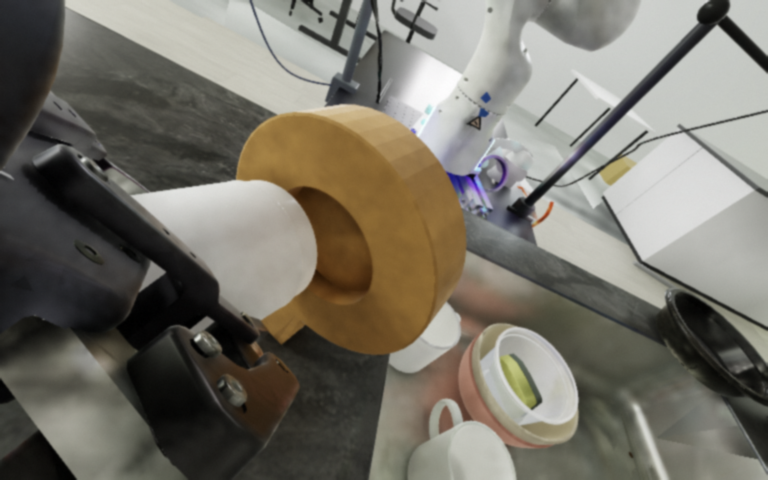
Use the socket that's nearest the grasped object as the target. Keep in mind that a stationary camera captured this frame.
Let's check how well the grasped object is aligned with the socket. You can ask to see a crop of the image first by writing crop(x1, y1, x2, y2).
crop(150, 90, 430, 370)
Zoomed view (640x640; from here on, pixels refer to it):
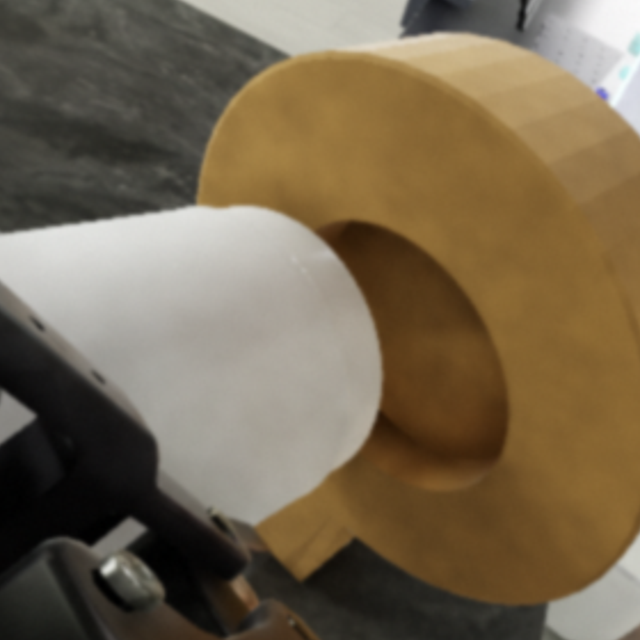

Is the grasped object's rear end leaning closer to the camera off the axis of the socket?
Yes

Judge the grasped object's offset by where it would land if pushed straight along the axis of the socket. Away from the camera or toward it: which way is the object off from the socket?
away

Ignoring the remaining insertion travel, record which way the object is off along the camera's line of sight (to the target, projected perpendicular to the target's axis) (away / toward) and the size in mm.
Away, 22 mm

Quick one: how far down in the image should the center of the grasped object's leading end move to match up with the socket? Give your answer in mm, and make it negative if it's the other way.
17

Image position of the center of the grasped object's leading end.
(276, 343)

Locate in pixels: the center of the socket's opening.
(387, 363)

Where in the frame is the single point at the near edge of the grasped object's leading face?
(366, 292)

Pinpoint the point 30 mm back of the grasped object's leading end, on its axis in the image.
(171, 382)

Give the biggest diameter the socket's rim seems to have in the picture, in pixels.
299 px

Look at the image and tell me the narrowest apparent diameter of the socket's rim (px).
183 px

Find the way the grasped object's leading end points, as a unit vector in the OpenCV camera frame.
[0.44, -0.27, 0.85]

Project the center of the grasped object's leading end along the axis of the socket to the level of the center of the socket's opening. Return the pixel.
(305, 328)
